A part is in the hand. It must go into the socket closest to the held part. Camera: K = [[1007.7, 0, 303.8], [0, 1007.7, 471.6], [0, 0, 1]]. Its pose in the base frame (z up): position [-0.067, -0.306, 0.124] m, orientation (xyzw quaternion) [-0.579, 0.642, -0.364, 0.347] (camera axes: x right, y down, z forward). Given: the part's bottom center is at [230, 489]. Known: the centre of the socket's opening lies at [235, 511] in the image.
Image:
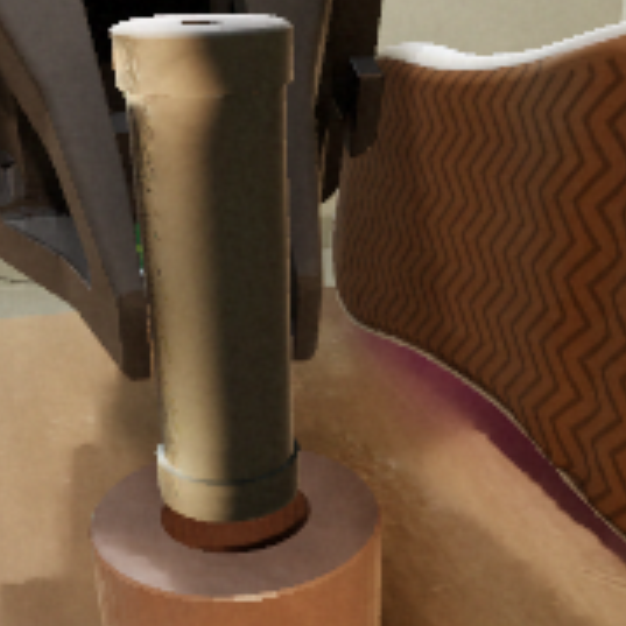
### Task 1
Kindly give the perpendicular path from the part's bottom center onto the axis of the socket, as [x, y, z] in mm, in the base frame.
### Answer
[-1.6, -0.5, 0.0]
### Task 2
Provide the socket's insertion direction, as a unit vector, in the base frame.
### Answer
[0.00, 0.00, -1.00]
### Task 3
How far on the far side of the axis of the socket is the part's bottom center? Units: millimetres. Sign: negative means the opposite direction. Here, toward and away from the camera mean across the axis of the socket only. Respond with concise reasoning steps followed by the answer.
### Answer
Bottom at [230, 489], socket at [235, 511]
Gap along the axis ≈ 2.8 mm
Pushed straight in, it lands at [231, 505]
Its miss has a component of 5.9 px away from the camera
Scale that way ≈ 3.59 px/mm
Offset = 5.9 / 3.59 = 1.6 mm
Answer: 1.6
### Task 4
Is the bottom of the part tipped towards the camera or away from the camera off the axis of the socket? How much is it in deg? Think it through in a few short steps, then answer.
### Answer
Bottom at [230, 489]
50 mm back along its center line: [208, 131]
If it were straight, that would be at [205, 131]
The difference has a component of 0.1 px towards the camera
At about 1.65 px/mm, that's 0.1 / 1.65 = 0.1 mm
Its rear end leans asin(0.1 / 50) = 0° that way
Answer: 0°
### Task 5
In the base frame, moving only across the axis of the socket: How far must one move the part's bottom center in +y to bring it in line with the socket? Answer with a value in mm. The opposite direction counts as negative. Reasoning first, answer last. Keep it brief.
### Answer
Move right ≈ 0.5 mm, along [0.01, -1.00, 0.00]
Move away from the camera ≈ -1.6 mm, along [1.00, 0.01, 0.00]
y: 0.5 × -1.0 + -1.6 × 0.01 = -0.5 mm
Answer: -0.5
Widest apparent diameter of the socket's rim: 150 px
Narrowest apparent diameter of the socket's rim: 79 px
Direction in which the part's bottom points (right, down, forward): [0.02, 0.87, 0.50]
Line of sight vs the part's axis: 60°
